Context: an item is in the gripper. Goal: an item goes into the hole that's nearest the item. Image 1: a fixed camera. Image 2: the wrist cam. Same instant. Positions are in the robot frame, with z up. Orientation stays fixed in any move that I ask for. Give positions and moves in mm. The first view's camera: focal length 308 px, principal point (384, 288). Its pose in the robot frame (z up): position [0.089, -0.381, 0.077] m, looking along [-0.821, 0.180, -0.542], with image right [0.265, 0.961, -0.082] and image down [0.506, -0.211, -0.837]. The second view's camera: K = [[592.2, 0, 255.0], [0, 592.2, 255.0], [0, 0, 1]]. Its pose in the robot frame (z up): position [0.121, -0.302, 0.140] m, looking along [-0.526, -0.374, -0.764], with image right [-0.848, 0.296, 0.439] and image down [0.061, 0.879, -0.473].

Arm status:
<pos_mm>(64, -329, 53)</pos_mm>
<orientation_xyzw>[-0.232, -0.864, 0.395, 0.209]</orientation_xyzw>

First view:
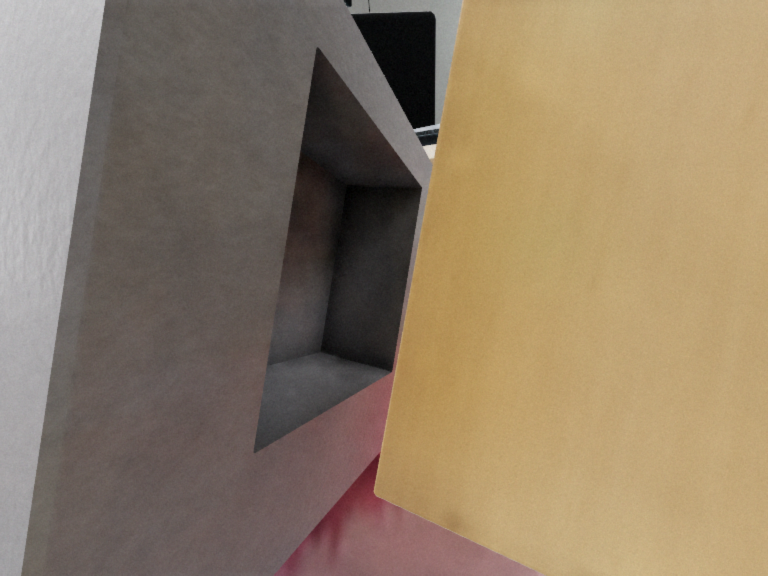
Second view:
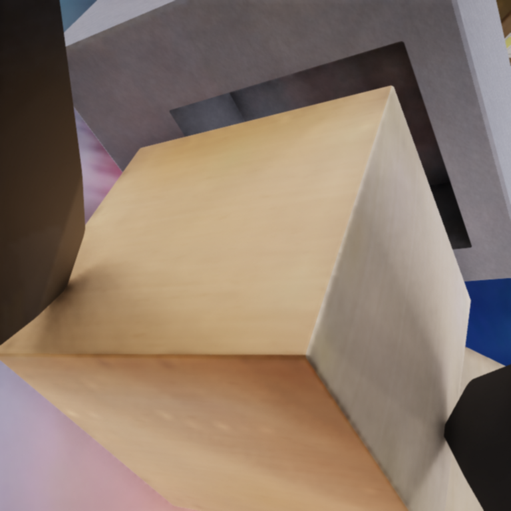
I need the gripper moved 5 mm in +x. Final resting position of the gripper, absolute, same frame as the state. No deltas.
(69, -329, 53)

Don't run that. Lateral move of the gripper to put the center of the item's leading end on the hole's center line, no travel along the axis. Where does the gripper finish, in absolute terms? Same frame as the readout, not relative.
(63, -328, 48)

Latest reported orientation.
[-0.232, -0.864, 0.395, 0.209]
